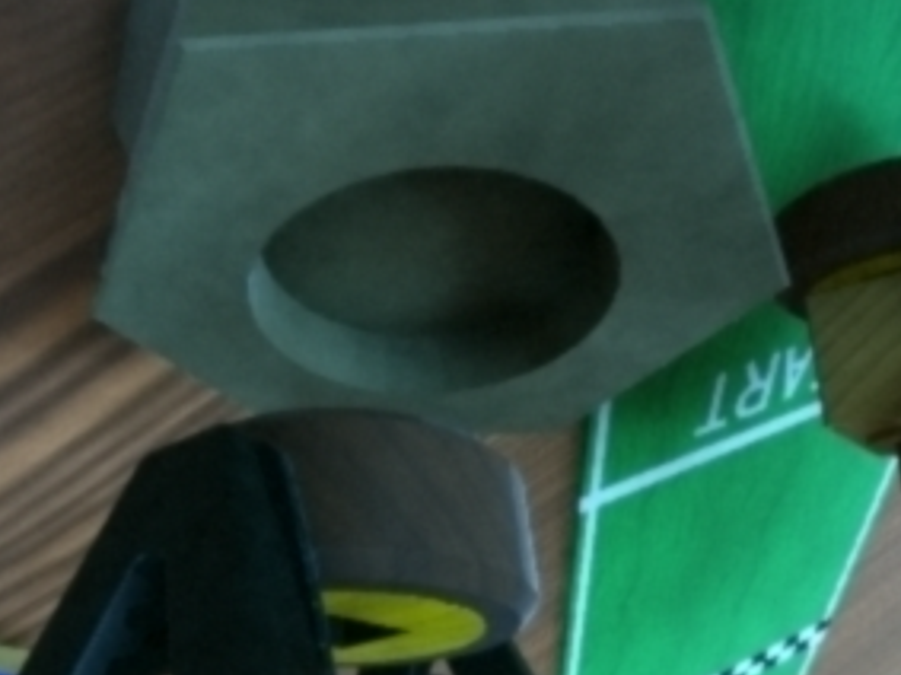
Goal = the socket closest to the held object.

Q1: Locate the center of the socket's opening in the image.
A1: [431, 303]
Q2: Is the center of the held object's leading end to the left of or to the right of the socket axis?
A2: Left
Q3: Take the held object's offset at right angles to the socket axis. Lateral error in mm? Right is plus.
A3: -14 mm
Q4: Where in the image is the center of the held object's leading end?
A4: [338, 485]
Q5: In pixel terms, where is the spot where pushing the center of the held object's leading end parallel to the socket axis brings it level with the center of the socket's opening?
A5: [340, 358]
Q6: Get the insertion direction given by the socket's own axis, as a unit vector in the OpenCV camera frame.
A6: [0.00, -0.82, 0.57]
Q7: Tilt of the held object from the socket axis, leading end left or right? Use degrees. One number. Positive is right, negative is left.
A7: 0
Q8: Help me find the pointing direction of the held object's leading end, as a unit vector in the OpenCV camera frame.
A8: [-0.01, -0.82, 0.58]
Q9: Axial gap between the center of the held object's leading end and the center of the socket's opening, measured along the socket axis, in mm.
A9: 22 mm
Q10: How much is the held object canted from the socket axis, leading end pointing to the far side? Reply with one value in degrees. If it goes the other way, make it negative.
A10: 0
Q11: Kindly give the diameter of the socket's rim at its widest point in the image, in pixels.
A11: 371
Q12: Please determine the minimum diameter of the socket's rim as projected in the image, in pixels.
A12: 225
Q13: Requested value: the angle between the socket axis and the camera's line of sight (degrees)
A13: 53
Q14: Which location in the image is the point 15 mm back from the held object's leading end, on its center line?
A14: [337, 591]
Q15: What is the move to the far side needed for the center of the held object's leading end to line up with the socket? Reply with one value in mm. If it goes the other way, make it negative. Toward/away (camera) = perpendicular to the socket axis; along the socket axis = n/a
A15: -14
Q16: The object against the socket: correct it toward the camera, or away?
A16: toward the camera
